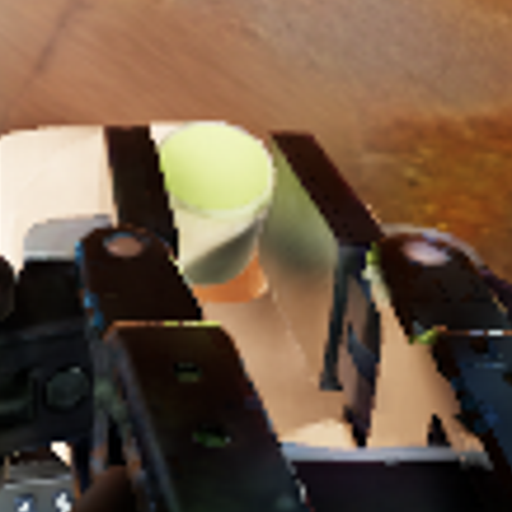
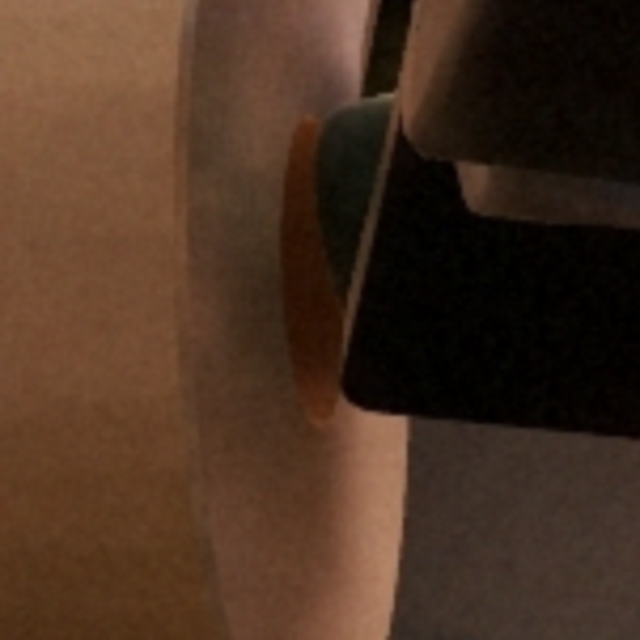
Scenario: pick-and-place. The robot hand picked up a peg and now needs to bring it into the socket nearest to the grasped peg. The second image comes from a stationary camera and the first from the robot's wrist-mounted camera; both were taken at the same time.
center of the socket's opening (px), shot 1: [212, 255]
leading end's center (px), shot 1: [195, 239]
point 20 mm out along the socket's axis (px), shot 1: [240, 163]
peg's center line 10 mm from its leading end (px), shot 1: [205, 202]
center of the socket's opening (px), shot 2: [316, 270]
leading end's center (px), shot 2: [358, 246]
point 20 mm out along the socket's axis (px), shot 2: [624, 256]
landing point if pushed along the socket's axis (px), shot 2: [325, 247]
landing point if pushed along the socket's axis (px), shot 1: [192, 248]
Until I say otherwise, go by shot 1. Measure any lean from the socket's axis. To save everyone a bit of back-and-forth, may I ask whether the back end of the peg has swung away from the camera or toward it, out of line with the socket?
Toward
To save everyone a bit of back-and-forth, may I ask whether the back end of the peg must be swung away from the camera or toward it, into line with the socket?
Away
